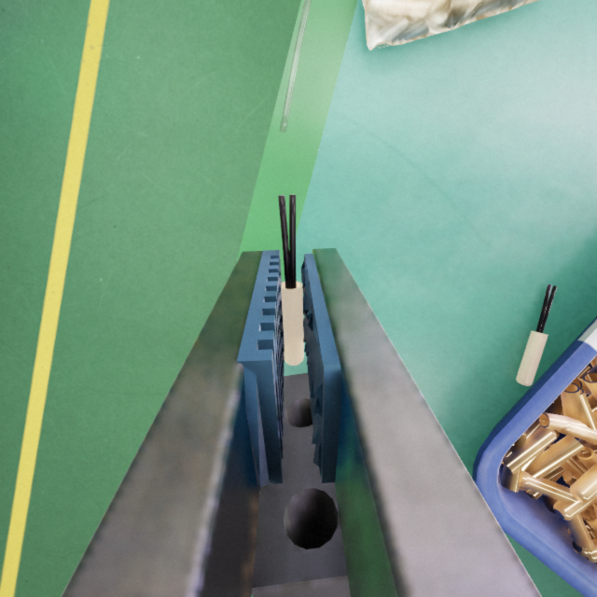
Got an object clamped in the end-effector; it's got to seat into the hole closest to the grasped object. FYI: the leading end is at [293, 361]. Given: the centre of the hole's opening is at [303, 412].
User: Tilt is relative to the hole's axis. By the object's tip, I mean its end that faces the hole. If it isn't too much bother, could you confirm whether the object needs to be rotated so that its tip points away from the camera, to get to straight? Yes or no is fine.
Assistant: No
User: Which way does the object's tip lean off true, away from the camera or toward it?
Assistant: Away
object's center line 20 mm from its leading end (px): [291, 296]
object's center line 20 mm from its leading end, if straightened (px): [282, 294]
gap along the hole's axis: 19 mm
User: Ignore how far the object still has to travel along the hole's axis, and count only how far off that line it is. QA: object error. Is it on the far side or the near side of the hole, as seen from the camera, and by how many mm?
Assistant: Near side, 1 mm
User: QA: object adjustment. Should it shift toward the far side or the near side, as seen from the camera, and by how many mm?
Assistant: Far side, 1 mm
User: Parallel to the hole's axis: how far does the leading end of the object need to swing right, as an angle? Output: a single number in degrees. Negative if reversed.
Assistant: 6.0
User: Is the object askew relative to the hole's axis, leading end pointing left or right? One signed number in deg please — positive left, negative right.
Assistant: 6.0
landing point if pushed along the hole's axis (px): [303, 414]
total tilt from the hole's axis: 7.6°
